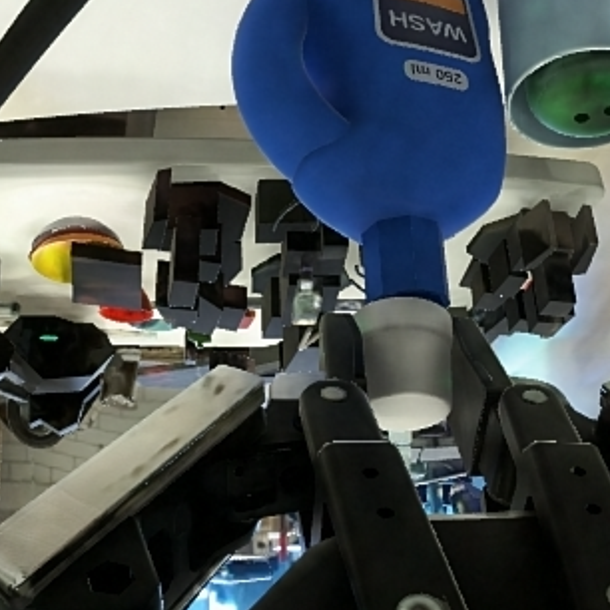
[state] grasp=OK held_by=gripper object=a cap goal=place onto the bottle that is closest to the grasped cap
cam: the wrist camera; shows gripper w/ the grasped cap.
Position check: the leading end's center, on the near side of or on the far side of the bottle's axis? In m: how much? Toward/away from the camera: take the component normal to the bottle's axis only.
0.004 m to the far side
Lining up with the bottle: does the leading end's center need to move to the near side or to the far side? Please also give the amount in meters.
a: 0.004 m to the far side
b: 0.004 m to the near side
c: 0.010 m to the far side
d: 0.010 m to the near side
b
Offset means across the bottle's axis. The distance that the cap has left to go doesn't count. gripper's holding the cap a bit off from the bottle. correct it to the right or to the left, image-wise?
to the right
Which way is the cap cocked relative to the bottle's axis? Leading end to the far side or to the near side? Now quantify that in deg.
12.1° to the far side
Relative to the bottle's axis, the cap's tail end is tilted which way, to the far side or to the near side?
Near side
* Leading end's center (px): (399, 326)
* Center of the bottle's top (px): (408, 305)
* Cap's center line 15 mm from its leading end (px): (402, 381)
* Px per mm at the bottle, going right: 4.2
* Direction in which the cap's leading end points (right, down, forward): [0.02, -0.85, 0.53]
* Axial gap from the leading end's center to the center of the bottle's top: 0.003 m
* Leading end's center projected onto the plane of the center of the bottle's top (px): (398, 312)
